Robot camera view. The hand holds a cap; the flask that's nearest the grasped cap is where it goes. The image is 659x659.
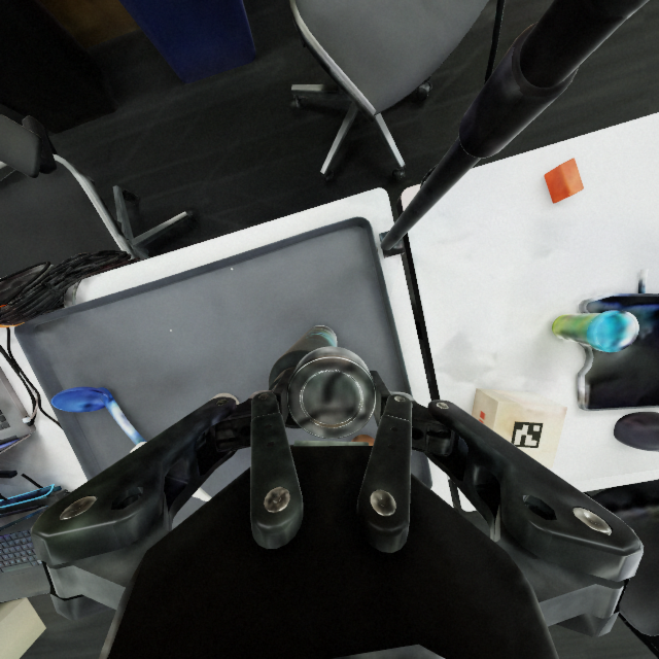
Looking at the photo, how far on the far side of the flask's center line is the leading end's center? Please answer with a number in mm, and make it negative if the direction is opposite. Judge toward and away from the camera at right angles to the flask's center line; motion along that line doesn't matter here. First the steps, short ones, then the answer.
Leading end at (331, 383), flask at (294, 402)
Gap along the axis ≈ 17.0 mm
Pushed straight on, it lands at (332, 375)
Its miss has a component of 36.8 px toward the camera
Scale that way ≈ 1.14 px/mm
Offset = 36.8 / 1.14 = 32.3 mm
So: -32.3
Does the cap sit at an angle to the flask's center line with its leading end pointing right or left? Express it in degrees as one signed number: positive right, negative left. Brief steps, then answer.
Leading end at (331, 383)
20 mm back along its center line: (331, 398)
If it were straight, that would be at (330, 397)
The difference has a component of 1.1 px right
At about 1.6 px/mm, that's 1.1 / 1.6 = 0.7 mm
Its tail end leans asin(0.7 / 20) = 2° that way, so its leading end points left
So: -2
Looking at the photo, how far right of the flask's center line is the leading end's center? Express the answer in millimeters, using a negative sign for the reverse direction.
+24.0
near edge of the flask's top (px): (301, 375)
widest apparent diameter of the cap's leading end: 78 px
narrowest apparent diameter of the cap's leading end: 72 px
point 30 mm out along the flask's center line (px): (284, 425)
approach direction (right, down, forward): [0.04, -0.14, 0.99]
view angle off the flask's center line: 31°
